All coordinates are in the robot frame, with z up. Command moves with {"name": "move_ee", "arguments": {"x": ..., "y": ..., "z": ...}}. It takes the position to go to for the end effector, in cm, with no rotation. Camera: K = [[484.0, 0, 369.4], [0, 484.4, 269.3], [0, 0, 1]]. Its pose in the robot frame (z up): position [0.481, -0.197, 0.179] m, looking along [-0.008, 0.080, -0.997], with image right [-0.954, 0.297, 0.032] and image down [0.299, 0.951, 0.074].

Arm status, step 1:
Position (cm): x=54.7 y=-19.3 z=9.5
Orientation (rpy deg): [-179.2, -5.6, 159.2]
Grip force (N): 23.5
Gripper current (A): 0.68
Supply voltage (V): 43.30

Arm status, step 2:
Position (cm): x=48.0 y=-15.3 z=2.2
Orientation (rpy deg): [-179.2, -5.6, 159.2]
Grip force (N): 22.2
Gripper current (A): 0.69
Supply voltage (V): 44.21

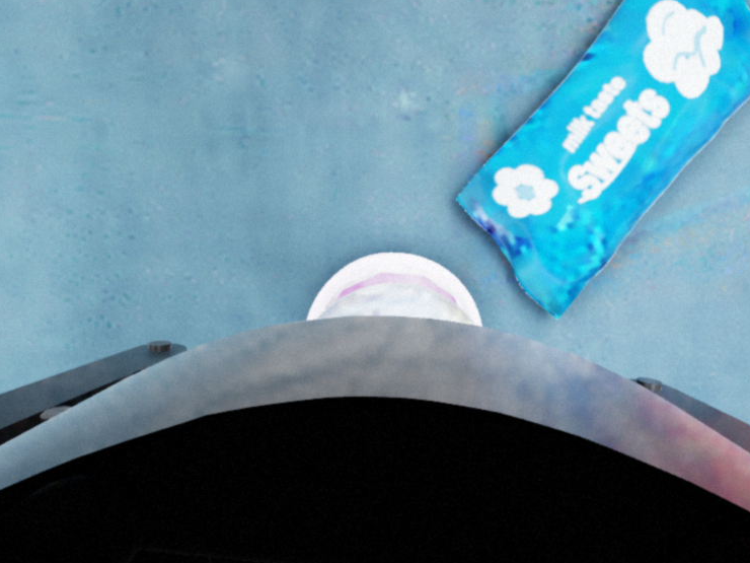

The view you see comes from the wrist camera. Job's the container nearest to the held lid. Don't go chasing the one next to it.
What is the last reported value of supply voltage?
44.21 V
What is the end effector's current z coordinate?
2.2 cm
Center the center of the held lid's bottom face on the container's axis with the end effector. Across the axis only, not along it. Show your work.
Now at x=48.0 y=-15.3 z=2.2
Move by x=-0.3 y=-0.7 z=0.0
x: 48.0 - 0.3 = 47.7
y: -15.3 - 0.7 = -16.0
z: 2.2 + 0.0 = 2.2
Answer: {"name": "move_ee", "arguments": {"x": 47.7, "y": -16.0, "z": 2.2}}
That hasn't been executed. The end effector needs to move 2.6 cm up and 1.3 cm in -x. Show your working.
Now at x=48.0 y=-15.3 z=2.2
Move by x=-1.3 y=0.0 z=2.6
x: 48.0 - 1.3 = 46.7
y: -15.3 + 0.0 = -15.3
z: 2.2 + 2.6 = 4.8
Answer: {"name": "move_ee", "arguments": {"x": 46.7, "y": -15.3, "z": 4.8}}
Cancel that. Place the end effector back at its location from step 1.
{"name": "move_ee", "arguments": {"x": 54.7, "y": -19.3, "z": 9.5}}
